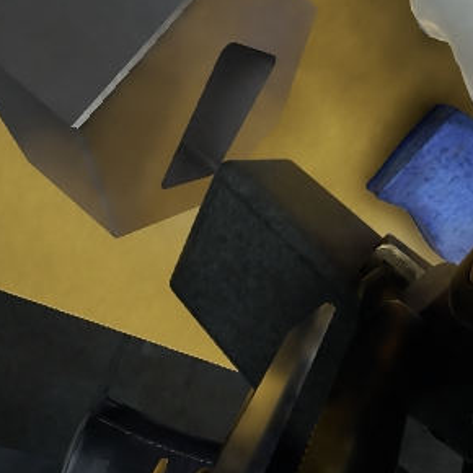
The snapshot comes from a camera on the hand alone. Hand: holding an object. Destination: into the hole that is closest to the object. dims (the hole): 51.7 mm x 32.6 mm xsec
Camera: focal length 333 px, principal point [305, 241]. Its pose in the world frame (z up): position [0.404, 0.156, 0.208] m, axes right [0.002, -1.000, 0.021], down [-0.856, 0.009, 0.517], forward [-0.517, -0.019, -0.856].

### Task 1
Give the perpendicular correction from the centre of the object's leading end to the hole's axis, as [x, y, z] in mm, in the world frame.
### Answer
[13.4, -15.1, -11.1]
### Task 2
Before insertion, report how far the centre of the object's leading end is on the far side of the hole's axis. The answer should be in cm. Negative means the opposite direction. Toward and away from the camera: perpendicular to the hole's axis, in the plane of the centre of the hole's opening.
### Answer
-0.3
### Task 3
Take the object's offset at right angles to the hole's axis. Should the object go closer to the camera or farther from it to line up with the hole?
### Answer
Farther
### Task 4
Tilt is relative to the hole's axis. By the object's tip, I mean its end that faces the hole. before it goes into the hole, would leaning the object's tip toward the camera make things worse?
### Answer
no
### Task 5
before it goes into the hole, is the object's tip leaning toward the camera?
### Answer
no
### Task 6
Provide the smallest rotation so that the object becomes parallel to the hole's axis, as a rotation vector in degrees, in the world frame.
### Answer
[11, -9, -3]
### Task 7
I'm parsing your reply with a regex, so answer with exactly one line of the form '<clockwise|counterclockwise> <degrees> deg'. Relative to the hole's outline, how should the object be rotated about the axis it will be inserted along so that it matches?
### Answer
clockwise 2 deg
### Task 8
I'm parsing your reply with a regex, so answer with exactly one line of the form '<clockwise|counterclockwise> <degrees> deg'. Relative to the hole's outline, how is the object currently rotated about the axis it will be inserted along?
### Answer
counterclockwise 2 deg
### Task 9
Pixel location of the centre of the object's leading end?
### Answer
[225, 219]
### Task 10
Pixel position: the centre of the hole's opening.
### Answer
[219, 123]
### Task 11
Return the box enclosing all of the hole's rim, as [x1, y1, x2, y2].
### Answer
[157, 37, 279, 191]
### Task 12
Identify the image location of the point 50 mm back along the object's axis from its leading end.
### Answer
[337, 334]
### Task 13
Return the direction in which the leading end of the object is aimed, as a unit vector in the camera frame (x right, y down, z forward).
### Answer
[-0.69, -0.66, 0.29]
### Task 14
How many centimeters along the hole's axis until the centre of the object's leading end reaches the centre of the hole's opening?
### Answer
2.3 cm
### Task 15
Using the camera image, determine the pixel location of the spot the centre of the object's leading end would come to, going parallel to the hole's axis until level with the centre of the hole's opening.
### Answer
[171, 173]
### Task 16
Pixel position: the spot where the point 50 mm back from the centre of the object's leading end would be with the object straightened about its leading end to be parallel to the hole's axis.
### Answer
[344, 321]
